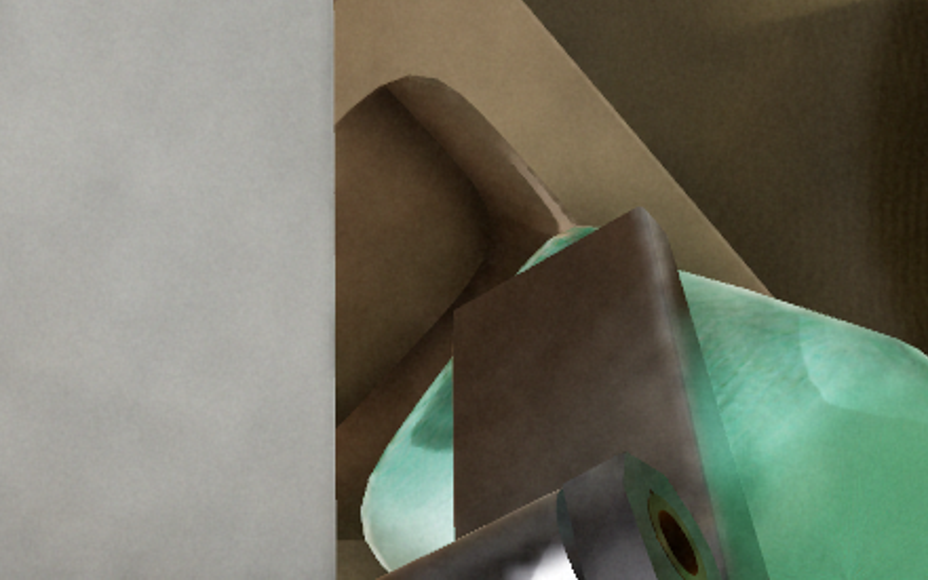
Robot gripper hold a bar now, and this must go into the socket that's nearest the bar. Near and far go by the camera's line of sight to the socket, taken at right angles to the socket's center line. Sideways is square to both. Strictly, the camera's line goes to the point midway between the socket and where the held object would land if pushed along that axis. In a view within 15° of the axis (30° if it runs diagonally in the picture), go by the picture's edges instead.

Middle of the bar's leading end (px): (562, 454)
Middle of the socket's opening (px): (386, 316)
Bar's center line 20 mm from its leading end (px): (686, 511)
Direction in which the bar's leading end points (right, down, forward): [-0.40, -0.06, 0.92]
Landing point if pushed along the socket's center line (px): (543, 443)
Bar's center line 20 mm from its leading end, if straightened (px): (675, 526)
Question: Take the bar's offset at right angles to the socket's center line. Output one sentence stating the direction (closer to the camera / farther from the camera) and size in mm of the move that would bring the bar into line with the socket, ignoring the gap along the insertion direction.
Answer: Move it 27.4 mm closer to the camera.
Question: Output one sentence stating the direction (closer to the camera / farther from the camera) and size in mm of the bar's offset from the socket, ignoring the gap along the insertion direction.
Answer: The bar is 27.4 mm farther from the camera.
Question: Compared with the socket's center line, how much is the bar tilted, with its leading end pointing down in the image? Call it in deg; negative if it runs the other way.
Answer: 5.3
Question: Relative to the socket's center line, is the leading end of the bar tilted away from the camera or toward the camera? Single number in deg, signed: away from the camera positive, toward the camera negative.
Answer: -1.0
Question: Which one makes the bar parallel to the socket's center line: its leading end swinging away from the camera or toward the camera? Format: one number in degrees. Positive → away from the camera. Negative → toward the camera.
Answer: 1.0
